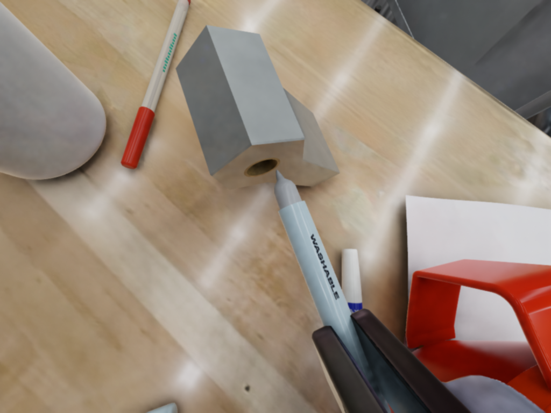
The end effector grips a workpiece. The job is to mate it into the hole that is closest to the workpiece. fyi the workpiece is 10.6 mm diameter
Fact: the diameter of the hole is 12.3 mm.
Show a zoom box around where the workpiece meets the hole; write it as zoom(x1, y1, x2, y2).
zoom(200, 120, 360, 280)
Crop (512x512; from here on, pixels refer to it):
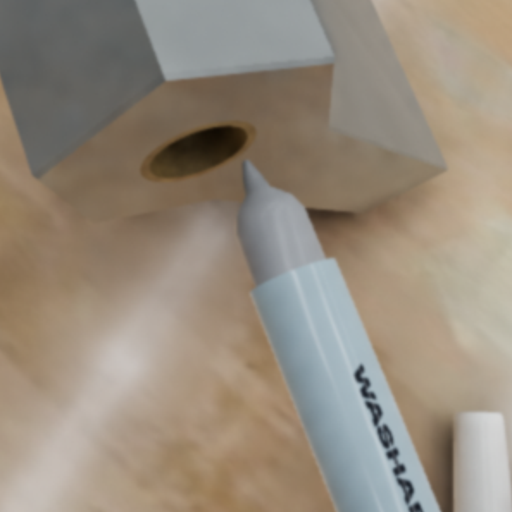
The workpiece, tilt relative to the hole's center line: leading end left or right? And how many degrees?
0°
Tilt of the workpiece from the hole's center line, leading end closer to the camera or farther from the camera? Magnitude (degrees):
2° closer
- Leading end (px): (245, 161)
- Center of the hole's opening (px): (198, 153)
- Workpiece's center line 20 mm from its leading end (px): (309, 319)
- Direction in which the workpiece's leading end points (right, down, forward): [-0.36, -0.92, 0.15]
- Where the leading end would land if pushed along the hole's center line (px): (236, 138)
